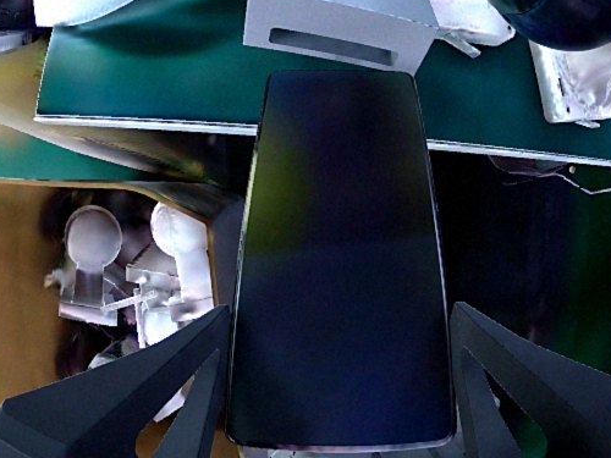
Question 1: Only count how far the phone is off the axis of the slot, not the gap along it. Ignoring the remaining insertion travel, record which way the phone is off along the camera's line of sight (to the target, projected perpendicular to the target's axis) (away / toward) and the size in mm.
Toward, 2.6 mm
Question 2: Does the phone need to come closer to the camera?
No.
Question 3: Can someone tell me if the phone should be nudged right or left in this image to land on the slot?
It should be nudged left.
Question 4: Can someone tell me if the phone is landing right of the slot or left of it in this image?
It's landing right of it.
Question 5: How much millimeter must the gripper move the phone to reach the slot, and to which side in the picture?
2.9 mm to the left
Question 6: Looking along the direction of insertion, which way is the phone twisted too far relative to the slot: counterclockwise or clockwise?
counterclockwise
